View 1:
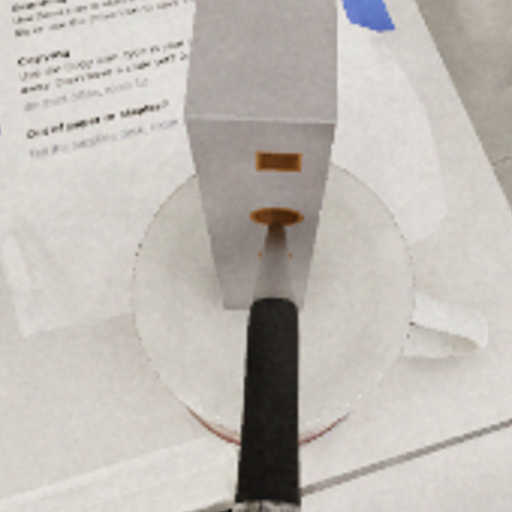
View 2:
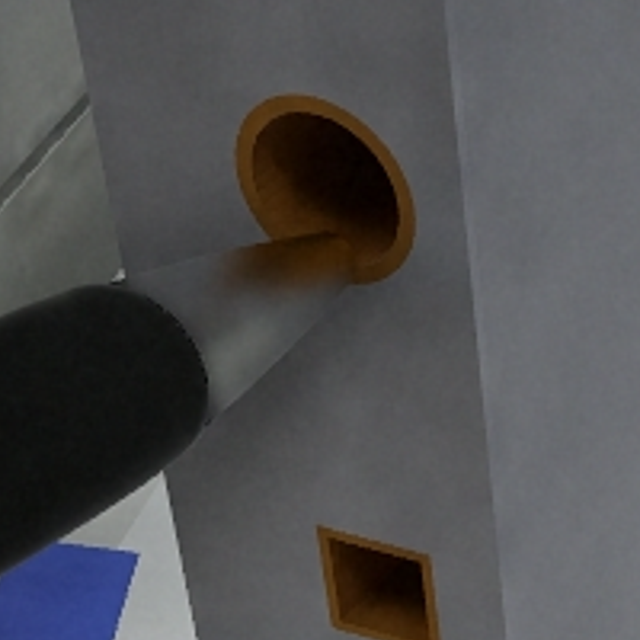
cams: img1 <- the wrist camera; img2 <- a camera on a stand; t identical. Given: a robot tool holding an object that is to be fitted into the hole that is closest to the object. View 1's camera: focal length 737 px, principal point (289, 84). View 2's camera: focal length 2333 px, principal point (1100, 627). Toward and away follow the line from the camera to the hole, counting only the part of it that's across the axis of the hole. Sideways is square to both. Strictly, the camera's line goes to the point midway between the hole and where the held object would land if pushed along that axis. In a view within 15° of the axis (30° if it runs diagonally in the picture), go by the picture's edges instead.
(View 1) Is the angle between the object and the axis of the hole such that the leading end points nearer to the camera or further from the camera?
further

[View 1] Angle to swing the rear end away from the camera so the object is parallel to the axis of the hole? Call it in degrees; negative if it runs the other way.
6.7

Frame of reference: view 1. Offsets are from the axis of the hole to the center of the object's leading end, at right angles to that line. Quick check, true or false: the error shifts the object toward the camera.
False

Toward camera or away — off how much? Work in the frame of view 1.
4 mm away from the camera.

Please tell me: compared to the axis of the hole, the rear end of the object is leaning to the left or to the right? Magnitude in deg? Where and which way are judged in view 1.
0.1 degrees right

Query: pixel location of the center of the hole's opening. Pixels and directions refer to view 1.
(276, 217)

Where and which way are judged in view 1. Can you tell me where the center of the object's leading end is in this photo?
(276, 225)

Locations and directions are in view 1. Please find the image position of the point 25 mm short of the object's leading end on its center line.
(272, 339)

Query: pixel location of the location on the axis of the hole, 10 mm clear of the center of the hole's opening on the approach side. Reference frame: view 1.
(274, 262)

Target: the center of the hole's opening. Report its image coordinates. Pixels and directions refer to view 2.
(324, 191)

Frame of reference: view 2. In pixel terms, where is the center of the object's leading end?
(331, 258)

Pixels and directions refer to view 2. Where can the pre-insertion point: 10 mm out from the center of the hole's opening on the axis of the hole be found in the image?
(220, 265)

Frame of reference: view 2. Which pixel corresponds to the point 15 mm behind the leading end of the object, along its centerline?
(170, 348)

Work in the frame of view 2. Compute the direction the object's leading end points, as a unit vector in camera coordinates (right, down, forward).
[0.30, -0.45, 0.84]

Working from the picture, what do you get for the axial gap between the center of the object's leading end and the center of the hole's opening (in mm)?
0

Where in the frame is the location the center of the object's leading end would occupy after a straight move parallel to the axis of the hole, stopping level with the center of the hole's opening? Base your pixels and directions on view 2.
(334, 256)

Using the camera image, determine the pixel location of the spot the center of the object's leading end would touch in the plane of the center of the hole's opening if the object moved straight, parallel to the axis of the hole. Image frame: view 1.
(276, 223)

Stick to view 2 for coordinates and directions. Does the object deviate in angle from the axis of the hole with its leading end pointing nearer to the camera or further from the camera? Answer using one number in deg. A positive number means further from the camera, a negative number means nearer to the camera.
4.5

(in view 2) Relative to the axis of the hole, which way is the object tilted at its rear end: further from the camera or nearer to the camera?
nearer
